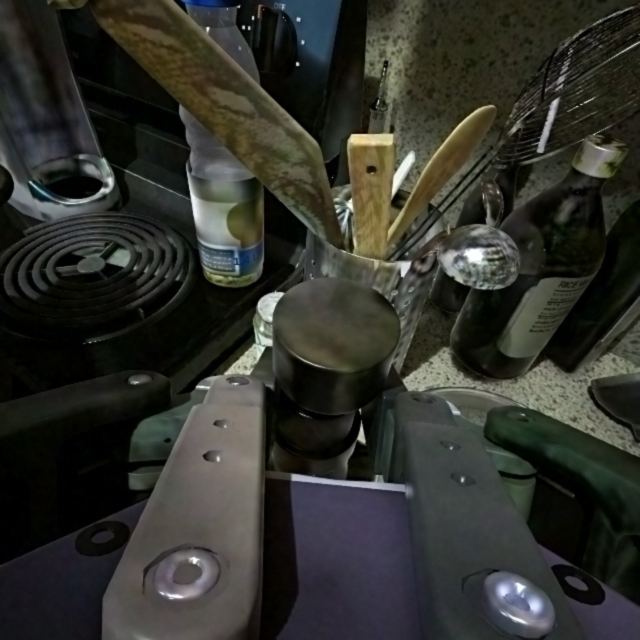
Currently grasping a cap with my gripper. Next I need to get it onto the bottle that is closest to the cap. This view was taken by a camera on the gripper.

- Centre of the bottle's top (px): (319, 382)
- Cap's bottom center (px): (329, 367)
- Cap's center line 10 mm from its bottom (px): (333, 343)
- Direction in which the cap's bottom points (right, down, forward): [-0.08, 0.68, 0.73]
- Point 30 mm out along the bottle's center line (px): (329, 308)
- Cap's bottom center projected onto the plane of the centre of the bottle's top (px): (325, 391)
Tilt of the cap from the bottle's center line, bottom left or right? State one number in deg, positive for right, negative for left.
0
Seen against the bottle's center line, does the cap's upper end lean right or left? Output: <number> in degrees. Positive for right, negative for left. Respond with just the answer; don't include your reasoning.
0
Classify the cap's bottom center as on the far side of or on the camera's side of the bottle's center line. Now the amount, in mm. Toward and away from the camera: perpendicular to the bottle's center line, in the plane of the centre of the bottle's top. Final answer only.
2.7 mm to the camera's side
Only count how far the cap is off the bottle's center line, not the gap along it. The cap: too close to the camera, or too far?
Too close
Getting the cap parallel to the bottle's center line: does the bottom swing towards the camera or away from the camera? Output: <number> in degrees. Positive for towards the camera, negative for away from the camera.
1
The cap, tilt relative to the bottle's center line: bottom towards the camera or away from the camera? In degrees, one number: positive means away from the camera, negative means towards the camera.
1
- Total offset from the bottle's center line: 3.5 mm
